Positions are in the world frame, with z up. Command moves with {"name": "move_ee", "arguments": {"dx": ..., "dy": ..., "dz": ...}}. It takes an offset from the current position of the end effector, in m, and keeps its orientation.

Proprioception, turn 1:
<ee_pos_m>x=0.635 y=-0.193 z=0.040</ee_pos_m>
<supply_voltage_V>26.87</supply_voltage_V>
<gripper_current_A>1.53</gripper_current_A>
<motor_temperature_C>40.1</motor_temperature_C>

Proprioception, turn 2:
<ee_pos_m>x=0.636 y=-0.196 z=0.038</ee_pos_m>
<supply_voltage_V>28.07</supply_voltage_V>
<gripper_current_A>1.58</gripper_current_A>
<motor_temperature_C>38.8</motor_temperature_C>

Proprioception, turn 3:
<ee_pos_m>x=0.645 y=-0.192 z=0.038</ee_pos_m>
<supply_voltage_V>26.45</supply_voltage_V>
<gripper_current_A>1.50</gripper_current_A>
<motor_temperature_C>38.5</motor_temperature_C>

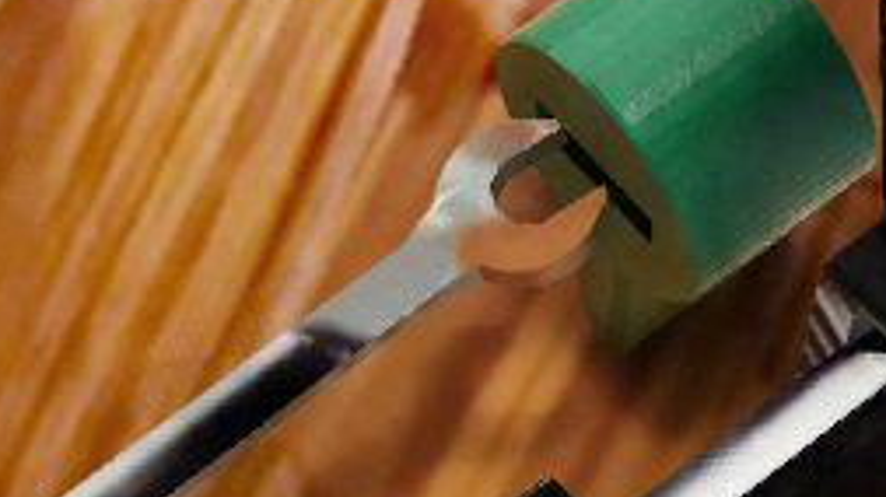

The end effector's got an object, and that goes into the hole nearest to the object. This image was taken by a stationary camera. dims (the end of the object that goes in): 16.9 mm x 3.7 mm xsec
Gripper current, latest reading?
1.50 A
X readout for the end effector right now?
0.645 m
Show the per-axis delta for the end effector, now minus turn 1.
x=0.010 y=0.001 z=-0.002
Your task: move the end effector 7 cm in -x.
{"name": "move_ee", "arguments": {"dx": -0.070, "dy": 0.000, "dz": 0.000}}
